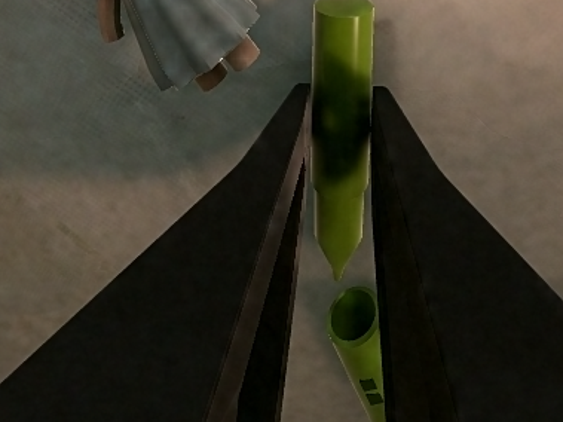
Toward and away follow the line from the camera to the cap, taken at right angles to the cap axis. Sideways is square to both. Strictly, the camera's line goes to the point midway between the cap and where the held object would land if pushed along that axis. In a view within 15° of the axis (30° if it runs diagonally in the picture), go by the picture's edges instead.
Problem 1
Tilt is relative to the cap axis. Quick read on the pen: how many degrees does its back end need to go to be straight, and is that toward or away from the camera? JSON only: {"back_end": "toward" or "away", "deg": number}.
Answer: {"back_end": "away", "deg": 10}

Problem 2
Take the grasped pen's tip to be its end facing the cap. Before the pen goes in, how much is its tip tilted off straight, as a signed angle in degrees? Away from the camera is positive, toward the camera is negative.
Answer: +10°

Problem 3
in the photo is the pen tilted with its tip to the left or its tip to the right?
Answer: left

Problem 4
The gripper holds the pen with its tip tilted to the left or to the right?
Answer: The tip is tilted to the left.
